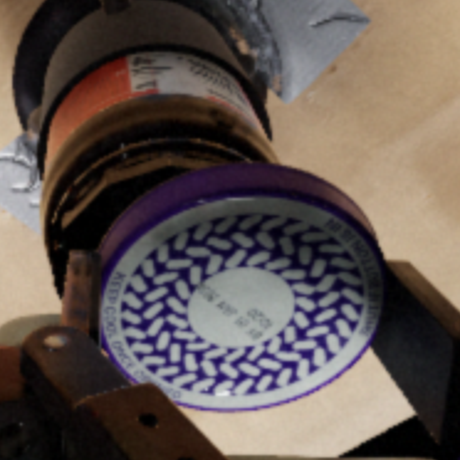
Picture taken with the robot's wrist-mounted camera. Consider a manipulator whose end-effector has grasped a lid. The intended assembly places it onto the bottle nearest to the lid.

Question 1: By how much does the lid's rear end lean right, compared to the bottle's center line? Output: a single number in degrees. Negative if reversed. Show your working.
Leading end at [234, 283]
10 mm back along its center line: [241, 313]
If it were straight, that would be at [242, 310]
The difference has a component of 1.2 px left
At about 4.56 px/mm, that's 1.2 / 4.56 = 0.3 mm
Its rear end leans asin(0.3 / 10) = 2° that way, so its leading end points right
Answer: -2
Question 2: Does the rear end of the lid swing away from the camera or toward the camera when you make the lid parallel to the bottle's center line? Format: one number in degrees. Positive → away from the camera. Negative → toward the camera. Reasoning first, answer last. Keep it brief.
If it were straight, the lid would be seen about 37° from end-on
It's seen about 41° from end-on
Its rear end leans 41 - 37 = 4° away from the camera, so its leading end points toward the camera
Answer: -4
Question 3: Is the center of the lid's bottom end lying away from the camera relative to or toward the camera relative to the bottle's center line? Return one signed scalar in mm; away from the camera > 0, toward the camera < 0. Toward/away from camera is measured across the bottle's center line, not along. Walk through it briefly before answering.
Leading end at [234, 283], bottle at [175, 275]
Gap along the axis ≈ 9.2 mm
Pushed straight on, it lands at [228, 261]
Its miss has a component of 2.7 px toward the camera
Scale that way ≈ 3.39 px/mm
Offset = 2.7 / 3.39 = 0.8 mm
Answer: -0.8
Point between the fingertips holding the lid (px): [231, 284]
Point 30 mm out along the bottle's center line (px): [188, 358]
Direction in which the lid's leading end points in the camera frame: [-0.01, -0.49, 0.87]
